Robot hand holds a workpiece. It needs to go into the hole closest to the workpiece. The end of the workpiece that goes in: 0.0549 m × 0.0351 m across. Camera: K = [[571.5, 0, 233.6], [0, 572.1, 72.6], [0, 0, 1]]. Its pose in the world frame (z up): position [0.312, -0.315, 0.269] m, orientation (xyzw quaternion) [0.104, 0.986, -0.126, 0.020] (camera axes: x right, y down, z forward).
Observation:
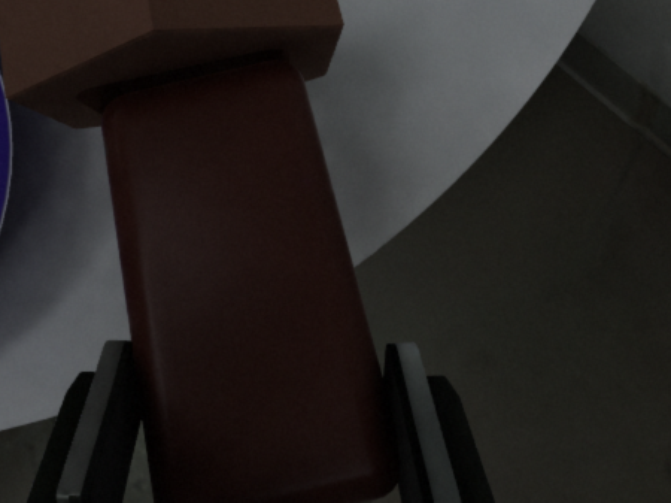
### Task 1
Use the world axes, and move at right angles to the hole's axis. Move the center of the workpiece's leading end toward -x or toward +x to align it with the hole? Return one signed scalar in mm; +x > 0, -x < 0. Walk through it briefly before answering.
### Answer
Move to the right ≈ -3.9 mm, along [-1.00, 0.00, -0.09]
Move further from the camera ≈ 6.0 mm, along [0.09, 0.00, -1.00]
x: -3.9 × -1.0 + 6.0 × 0.09 = 4.4 mm
Answer: 4.4
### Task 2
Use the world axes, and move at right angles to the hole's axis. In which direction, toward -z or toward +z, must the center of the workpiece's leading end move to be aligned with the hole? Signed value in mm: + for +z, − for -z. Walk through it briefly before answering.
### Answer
Move to the right ≈ -3.9 mm, along [-1.00, 0.00, -0.09]
Move further from the camera ≈ 6.0 mm, along [0.09, 0.00, -1.00]
z: -3.9 × -0.09 + 6.0 × -1.0 = -5.6 mm
Answer: -5.6
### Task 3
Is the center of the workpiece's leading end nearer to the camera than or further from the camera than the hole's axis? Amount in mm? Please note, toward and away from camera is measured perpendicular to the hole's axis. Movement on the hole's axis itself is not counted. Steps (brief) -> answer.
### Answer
Leading end at [203, 88], hole at [188, 86]
Gap along the axis ≈ 3.0 mm
Pushed straight in, it lands at [201, 78]
Its miss has a component of 5.2 px nearer to the camera
Scale that way ≈ 0.87 px/mm
Offset = 5.2 / 0.87 = 6.0 mm
Answer: 6.0 mm nearer
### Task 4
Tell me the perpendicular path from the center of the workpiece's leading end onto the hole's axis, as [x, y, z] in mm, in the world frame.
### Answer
[4.4, 0.0, -5.6]
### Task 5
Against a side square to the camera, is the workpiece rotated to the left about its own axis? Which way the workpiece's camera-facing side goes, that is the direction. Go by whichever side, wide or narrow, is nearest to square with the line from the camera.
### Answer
Yes
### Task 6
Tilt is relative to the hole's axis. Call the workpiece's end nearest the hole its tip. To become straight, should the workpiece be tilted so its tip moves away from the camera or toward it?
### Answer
It should be tilted so its tip moves toward the camera.
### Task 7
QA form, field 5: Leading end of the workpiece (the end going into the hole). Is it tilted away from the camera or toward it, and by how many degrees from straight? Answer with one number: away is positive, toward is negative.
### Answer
3°
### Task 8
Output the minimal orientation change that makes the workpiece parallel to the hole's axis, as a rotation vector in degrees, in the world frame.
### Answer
[-3, 0, 0]
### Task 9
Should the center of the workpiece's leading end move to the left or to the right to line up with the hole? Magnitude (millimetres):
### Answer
3.9 mm left
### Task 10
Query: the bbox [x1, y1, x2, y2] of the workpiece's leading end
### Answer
[106, 52, 286, 117]
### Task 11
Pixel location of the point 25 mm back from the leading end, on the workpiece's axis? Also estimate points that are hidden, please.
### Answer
[220, 175]
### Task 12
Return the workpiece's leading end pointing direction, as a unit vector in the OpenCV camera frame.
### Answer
[-0.20, -0.93, 0.31]
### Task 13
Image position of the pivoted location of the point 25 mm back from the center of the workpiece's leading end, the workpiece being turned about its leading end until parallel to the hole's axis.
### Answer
[220, 175]
